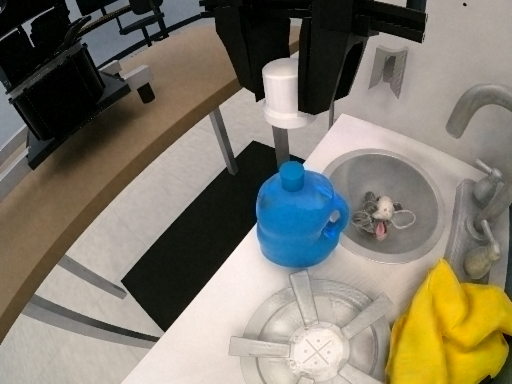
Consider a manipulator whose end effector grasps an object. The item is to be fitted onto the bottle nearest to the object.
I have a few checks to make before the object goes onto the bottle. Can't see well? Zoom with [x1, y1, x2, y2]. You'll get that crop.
[230, 50, 430, 250]
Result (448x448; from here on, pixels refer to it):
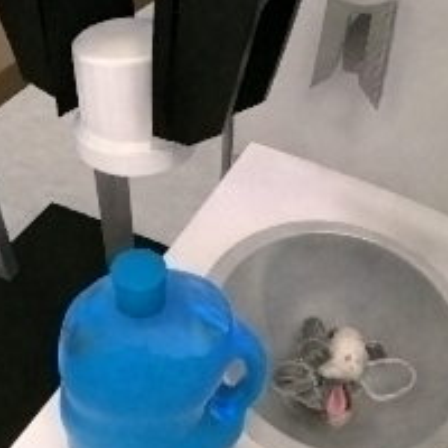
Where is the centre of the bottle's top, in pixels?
[138, 268]
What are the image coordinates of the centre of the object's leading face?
[138, 139]
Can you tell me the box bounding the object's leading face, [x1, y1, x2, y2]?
[76, 106, 200, 178]
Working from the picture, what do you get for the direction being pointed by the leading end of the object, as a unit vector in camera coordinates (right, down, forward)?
[0.18, 0.58, 0.79]
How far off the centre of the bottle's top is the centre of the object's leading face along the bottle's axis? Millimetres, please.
45.0 mm
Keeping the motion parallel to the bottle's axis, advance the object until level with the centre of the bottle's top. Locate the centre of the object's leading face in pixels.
[147, 282]
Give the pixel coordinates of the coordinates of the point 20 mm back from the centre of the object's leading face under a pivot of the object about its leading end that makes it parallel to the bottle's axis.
[130, 51]
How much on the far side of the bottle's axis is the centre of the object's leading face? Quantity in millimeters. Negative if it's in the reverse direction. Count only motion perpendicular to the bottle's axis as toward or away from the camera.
-5.4
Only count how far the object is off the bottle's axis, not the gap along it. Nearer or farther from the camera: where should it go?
farther
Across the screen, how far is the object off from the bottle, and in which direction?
2.1 mm to the right
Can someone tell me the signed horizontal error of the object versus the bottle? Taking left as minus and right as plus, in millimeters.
+2.1 mm
